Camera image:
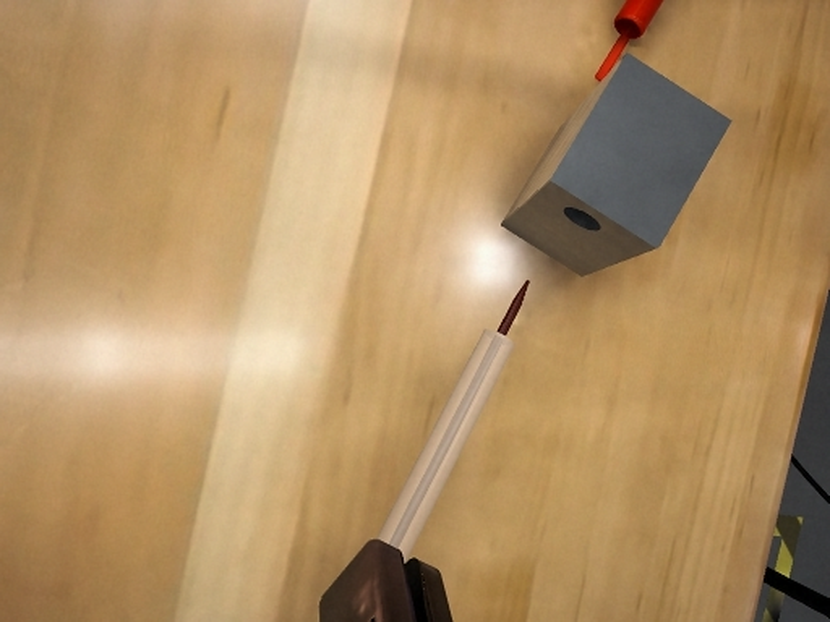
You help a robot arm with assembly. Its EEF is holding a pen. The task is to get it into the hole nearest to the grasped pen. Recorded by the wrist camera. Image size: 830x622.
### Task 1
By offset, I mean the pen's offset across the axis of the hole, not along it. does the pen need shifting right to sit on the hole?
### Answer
yes
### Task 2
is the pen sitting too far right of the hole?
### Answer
no
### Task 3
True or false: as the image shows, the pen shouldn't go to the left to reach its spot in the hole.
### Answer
True
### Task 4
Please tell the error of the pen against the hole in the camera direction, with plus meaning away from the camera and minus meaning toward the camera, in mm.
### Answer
+5.6 mm
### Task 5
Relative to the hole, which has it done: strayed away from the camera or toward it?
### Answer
away
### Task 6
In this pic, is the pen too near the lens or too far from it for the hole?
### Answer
Too far
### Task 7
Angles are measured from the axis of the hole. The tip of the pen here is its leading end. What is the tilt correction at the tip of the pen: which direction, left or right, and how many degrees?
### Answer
Right, 4°
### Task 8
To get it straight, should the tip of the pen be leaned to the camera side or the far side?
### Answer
Lean it 7° to the camera side.
